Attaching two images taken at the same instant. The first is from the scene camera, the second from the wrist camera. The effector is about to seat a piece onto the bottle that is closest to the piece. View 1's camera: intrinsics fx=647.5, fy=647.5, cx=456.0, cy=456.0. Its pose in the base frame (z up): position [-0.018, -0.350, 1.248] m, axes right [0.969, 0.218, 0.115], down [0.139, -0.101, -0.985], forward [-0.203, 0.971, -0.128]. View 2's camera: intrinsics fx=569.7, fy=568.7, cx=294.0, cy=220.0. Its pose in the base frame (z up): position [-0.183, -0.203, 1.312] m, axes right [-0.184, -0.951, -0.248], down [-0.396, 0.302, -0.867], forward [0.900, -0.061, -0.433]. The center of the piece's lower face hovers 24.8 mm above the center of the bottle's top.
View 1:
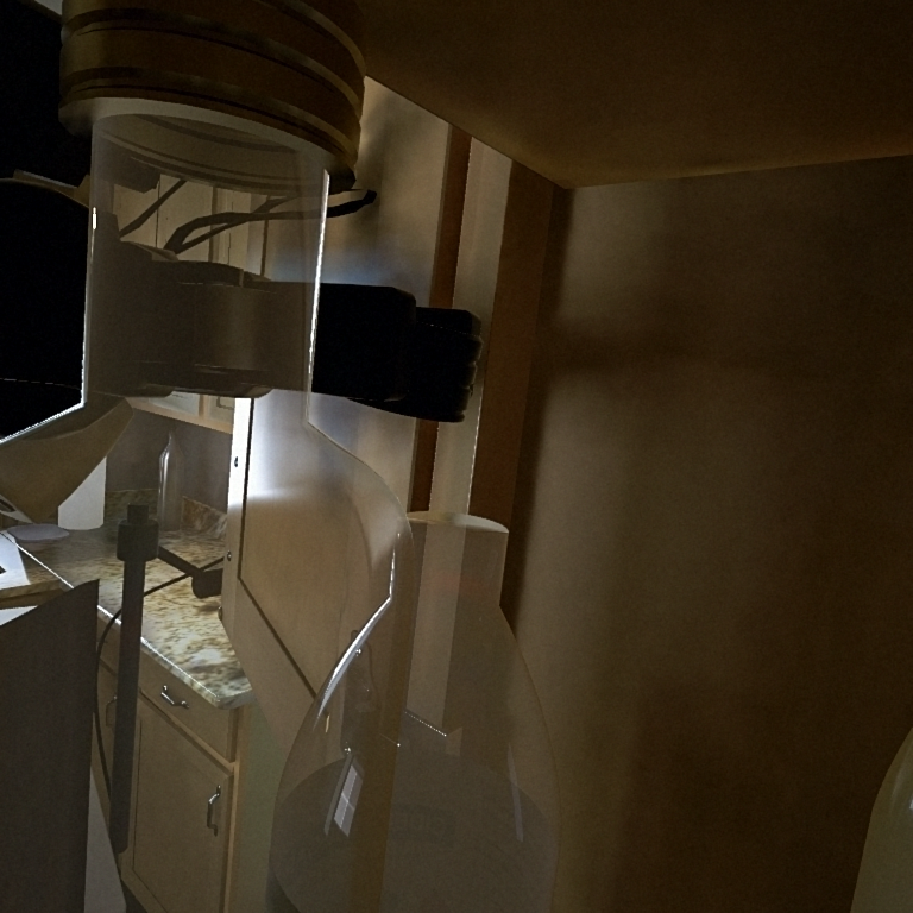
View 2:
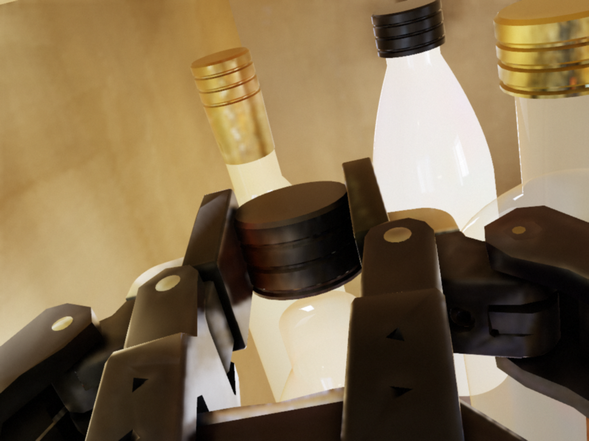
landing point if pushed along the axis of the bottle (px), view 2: (330, 348)
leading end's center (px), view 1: (399, 405)
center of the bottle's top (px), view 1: (452, 524)
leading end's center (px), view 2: (308, 271)
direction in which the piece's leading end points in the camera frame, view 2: [0.24, 0.92, 0.30]
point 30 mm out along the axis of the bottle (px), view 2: (294, 227)
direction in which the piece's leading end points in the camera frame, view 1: [-0.24, 0.95, 0.19]
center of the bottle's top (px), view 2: (320, 315)
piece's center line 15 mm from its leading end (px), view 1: (414, 339)

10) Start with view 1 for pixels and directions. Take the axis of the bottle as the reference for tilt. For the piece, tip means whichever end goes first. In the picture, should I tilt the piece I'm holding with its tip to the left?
No

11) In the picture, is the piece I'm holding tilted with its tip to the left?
Yes

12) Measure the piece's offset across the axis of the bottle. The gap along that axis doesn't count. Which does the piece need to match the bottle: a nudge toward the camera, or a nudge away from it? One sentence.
It needs a nudge toward the camera.
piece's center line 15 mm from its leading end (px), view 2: (293, 215)
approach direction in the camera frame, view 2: [0.25, 0.87, 0.43]
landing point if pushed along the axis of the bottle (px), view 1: (388, 513)
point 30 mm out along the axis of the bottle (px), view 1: (468, 390)

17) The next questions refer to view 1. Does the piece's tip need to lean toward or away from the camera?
It needs to lean toward the camera.

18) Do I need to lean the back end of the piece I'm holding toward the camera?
No.
